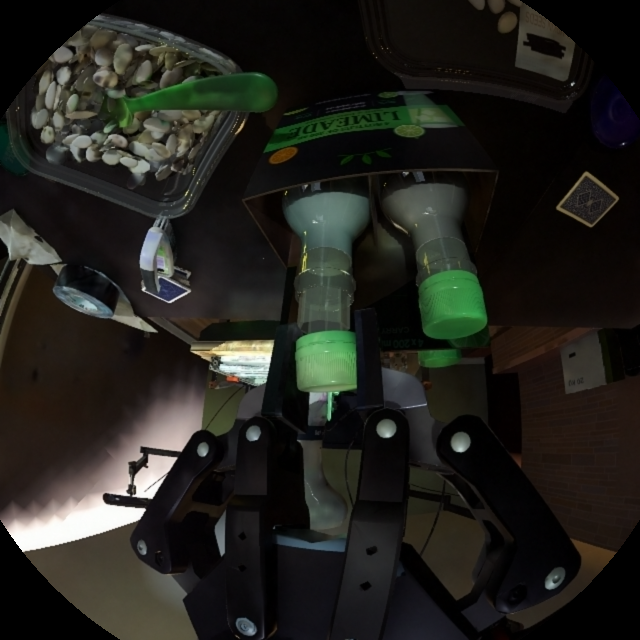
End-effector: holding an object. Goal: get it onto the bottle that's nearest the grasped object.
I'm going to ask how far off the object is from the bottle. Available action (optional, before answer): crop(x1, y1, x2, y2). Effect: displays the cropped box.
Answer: crop(260, 280, 390, 410)
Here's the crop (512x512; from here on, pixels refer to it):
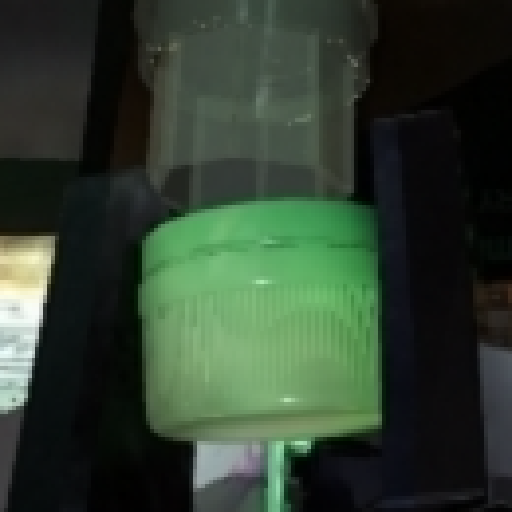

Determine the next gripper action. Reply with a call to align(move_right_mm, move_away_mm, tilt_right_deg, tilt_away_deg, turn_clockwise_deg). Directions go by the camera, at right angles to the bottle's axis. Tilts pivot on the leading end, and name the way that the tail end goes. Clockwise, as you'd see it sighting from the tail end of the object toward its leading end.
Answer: align(-2.6, 1.8, -6, -1, 0)
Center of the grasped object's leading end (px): (273, 242)
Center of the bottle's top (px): (248, 192)
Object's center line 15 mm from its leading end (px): (284, 399)
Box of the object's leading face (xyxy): [141, 197, 405, 277]
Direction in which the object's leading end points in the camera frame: [-0.05, -0.93, 0.37]
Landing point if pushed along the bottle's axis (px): (275, 187)
